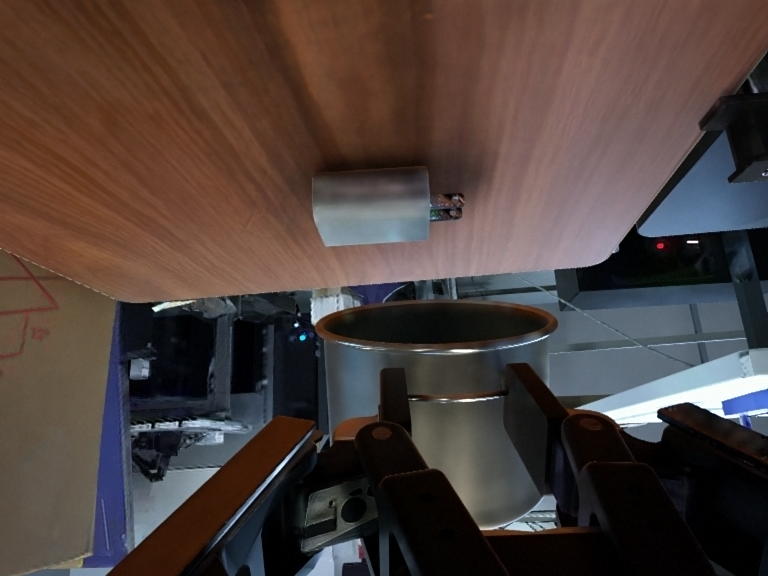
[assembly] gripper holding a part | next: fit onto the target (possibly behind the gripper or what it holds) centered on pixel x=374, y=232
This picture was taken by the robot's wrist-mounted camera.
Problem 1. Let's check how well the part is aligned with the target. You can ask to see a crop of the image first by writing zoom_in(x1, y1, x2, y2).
zoom_in(240, 170, 610, 540)
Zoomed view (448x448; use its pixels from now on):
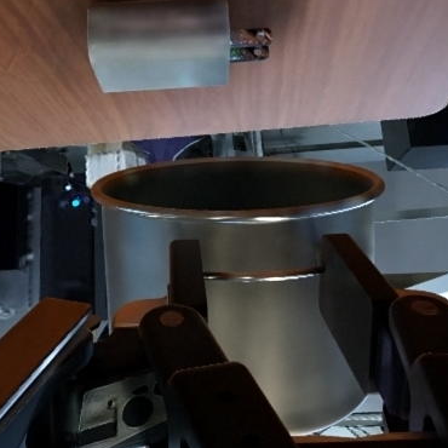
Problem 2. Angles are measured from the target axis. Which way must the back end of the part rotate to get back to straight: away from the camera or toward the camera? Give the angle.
Toward the camera, 24°
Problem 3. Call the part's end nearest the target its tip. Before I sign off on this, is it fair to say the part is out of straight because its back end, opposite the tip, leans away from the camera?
Yes
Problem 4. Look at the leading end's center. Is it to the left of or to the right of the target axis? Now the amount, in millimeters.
22.8 mm right
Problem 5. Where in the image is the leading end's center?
x=234, y=177
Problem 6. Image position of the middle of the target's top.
x=162, y=76
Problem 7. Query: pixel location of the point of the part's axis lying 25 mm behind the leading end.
x=236, y=250
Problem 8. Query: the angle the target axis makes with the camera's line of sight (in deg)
67
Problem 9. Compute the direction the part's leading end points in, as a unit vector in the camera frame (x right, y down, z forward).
[-0.04, -0.99, -0.13]
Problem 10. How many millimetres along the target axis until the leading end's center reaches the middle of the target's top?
38.7 mm
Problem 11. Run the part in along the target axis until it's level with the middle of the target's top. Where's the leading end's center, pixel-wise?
x=226, y=71
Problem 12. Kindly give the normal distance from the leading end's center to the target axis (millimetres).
22.8
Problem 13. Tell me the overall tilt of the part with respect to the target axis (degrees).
24
